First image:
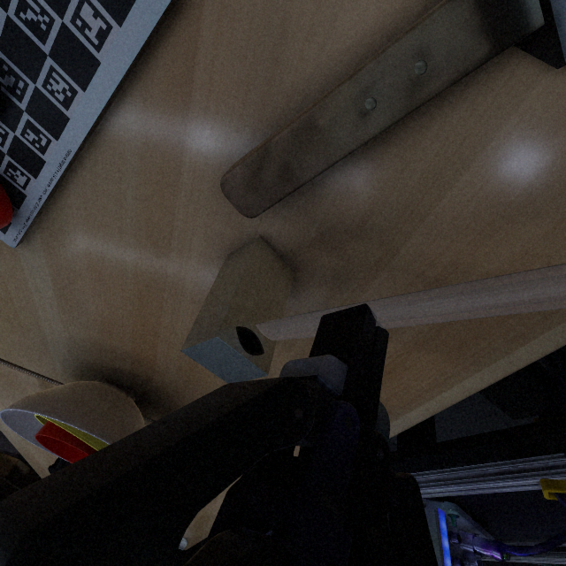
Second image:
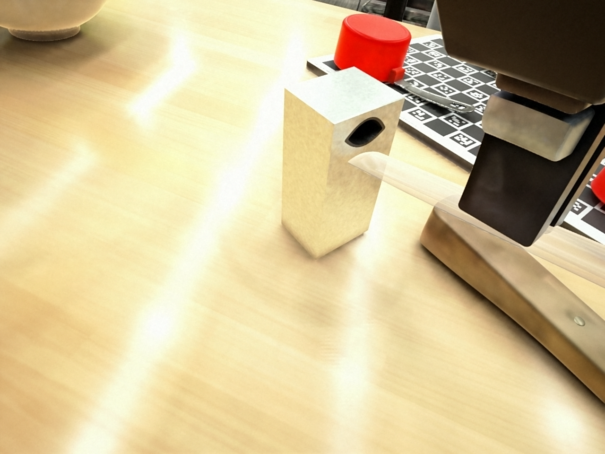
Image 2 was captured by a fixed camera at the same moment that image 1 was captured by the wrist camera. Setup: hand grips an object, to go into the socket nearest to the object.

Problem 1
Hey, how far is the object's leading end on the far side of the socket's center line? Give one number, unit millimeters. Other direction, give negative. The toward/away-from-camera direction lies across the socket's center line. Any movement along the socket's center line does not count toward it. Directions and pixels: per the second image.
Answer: 2
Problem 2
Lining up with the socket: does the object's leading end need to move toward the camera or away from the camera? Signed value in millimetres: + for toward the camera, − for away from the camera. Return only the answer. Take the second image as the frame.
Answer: 2
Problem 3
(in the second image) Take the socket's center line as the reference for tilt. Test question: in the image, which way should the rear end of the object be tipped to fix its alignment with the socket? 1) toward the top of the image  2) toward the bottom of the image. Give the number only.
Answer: 2
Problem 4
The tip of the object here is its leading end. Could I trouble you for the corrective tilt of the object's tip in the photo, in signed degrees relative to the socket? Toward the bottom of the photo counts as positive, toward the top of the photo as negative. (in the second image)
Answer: -10°
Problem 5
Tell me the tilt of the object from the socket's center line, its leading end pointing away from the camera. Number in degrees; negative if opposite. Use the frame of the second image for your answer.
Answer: 7
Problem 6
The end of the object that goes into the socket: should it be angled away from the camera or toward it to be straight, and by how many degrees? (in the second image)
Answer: Toward the camera, 7°
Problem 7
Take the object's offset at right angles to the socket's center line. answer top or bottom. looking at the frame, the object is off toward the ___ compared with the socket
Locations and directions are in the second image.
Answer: bottom
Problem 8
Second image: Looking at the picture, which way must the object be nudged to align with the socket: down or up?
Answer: Up
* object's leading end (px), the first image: (263, 332)
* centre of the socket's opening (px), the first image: (250, 341)
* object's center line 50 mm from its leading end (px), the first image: (340, 321)
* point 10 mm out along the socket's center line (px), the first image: (264, 336)
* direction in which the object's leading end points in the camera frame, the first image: [-0.67, 0.20, 0.72]
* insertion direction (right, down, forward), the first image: [-0.75, 0.34, 0.57]
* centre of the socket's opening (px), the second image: (366, 132)
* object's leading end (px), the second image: (360, 156)
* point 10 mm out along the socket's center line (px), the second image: (384, 145)
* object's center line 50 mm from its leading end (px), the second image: (481, 210)
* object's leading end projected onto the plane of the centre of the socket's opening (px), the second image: (354, 152)
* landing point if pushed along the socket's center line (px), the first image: (259, 334)
